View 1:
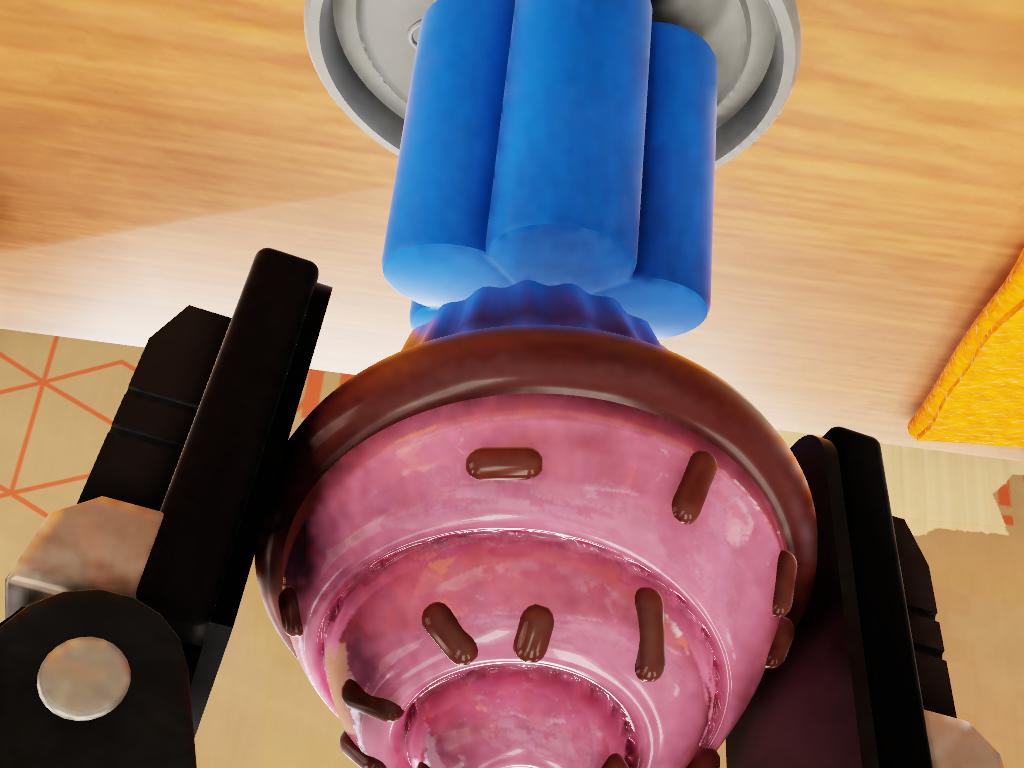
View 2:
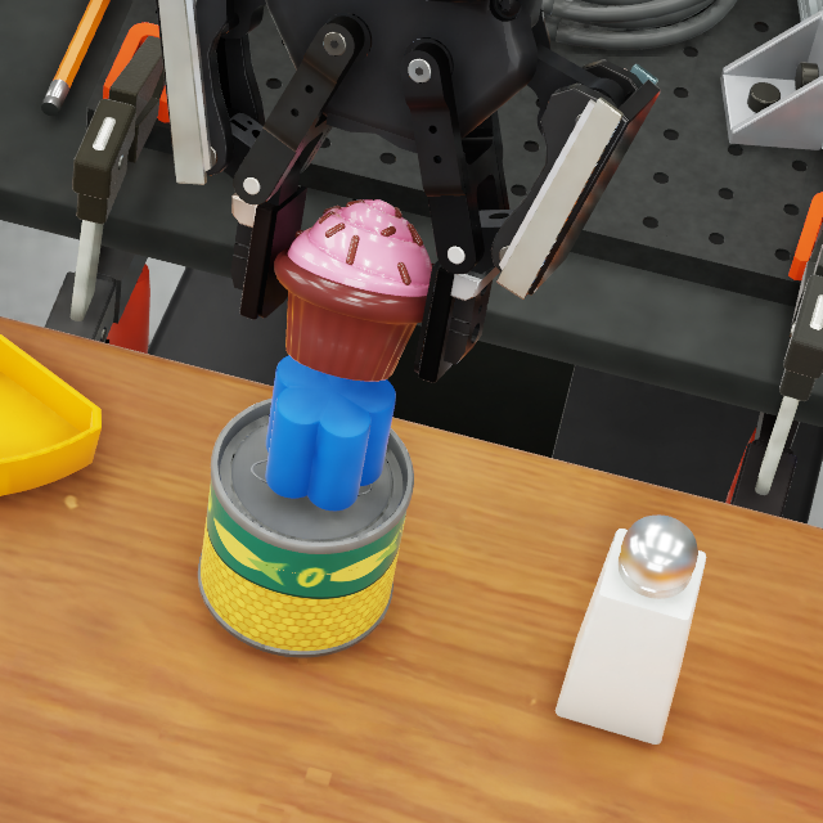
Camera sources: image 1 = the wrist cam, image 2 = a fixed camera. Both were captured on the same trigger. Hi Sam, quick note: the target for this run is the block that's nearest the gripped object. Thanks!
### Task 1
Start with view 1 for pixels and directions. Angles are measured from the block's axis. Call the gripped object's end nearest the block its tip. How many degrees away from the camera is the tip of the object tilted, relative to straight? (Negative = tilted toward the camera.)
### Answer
32°
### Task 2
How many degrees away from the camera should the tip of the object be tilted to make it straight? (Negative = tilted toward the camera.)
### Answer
-32°
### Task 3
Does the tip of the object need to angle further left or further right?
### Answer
Further right
